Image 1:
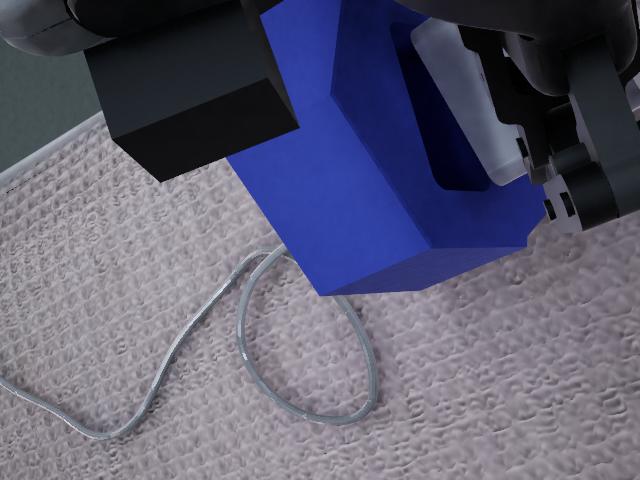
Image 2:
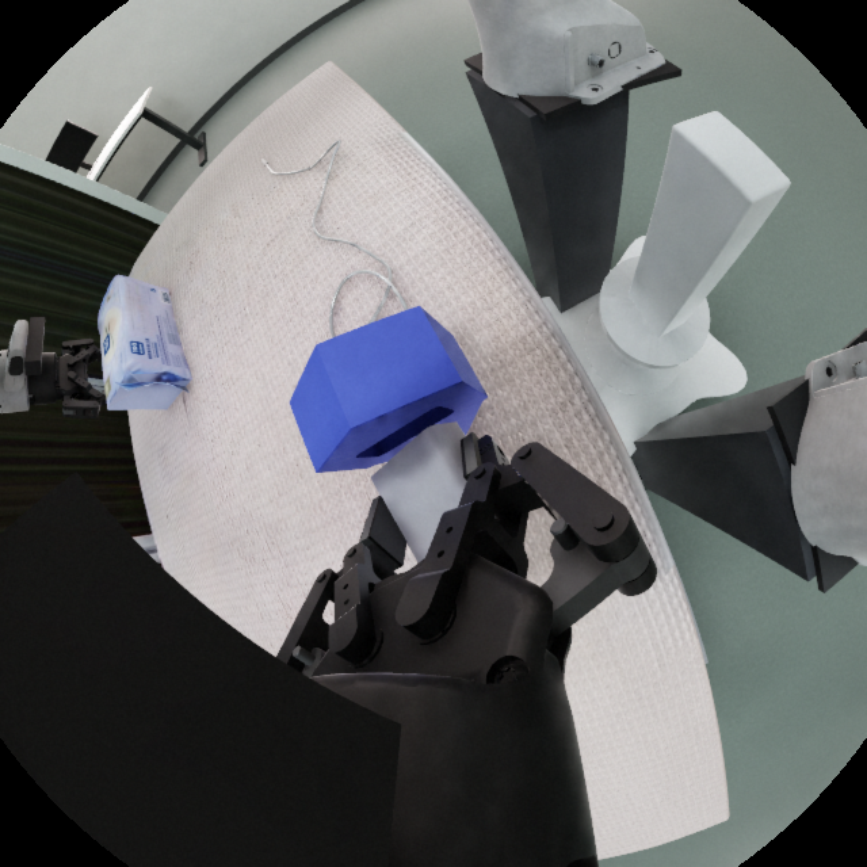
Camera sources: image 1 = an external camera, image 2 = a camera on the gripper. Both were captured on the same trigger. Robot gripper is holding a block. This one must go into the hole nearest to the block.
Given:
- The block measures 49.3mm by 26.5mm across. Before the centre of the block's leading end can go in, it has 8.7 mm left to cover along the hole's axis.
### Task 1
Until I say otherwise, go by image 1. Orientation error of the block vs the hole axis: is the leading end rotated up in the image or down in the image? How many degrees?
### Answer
down, 5°

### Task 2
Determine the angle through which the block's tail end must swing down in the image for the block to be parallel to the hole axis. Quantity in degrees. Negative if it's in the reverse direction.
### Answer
5

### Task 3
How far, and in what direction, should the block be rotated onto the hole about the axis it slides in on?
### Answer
16 degrees clockwise

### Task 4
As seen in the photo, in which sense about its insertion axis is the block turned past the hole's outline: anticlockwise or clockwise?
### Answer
anticlockwise

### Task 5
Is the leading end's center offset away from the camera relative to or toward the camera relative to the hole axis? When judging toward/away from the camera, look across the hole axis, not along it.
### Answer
away

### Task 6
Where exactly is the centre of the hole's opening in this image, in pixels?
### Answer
(440, 107)

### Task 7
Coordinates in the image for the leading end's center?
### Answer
(473, 101)

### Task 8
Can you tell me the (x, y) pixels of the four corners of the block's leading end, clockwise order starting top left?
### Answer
(405, 32), (451, 18), (537, 167), (496, 189)

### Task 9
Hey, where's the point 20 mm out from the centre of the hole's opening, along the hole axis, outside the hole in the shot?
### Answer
(497, 77)

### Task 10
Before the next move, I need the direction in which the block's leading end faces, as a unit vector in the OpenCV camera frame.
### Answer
[-0.68, 0.42, 0.60]

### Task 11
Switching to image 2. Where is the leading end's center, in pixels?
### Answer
(412, 451)

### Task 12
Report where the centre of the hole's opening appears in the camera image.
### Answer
(405, 434)

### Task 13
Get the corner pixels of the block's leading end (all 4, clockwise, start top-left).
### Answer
(367, 479), (428, 425), (460, 421), (400, 470)

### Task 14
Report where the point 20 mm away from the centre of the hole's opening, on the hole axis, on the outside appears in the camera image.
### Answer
(422, 470)

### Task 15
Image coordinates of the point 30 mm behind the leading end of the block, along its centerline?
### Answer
(443, 502)

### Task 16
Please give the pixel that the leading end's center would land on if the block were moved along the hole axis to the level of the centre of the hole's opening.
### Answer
(405, 435)

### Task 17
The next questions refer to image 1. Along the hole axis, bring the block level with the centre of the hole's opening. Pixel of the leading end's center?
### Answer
(448, 113)
